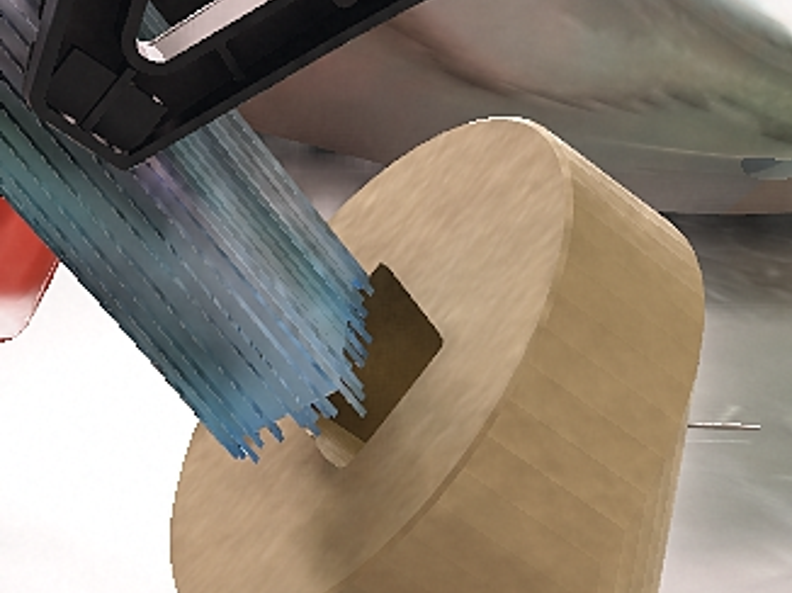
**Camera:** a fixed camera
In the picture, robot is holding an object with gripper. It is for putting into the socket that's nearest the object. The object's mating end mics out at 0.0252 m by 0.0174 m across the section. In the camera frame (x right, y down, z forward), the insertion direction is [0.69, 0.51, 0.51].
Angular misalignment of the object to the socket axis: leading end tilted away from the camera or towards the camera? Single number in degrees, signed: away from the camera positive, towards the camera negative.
+2
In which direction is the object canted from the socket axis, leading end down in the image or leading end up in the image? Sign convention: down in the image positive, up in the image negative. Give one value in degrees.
+15
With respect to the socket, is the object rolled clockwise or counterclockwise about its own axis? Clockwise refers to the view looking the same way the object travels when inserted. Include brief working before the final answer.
Across its leading end, its midline runs from (250, 415) to (376, 350)
Matched to the socket, that would run from (252, 430) to (373, 335)
So it's rolled about 23° clockwise
Final answer: clockwise
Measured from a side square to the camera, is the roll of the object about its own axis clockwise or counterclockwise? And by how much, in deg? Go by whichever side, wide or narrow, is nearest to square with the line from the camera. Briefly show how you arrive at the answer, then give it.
Across its leading end, its midline runs from (250, 415) to (376, 350)
Square to the camera, that would run from (253, 431) to (372, 334)
So it's rolled about 26° clockwise
Final answer: clockwise, 26°
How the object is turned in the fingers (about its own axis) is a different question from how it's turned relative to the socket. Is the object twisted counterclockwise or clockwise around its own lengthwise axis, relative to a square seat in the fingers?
clockwise
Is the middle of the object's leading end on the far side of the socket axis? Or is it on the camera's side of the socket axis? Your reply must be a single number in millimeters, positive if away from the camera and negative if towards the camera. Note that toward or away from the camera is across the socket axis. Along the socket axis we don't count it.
+0.6
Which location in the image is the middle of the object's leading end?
(312, 383)
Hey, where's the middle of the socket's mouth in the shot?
(360, 365)
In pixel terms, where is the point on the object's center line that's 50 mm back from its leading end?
(42, 57)
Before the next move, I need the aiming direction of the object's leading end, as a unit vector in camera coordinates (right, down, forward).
[0.51, 0.69, 0.51]
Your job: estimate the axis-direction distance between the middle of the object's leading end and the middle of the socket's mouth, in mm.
3.4 mm
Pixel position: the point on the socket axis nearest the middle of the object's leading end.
(338, 350)
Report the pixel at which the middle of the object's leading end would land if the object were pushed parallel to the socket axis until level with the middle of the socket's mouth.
(335, 398)
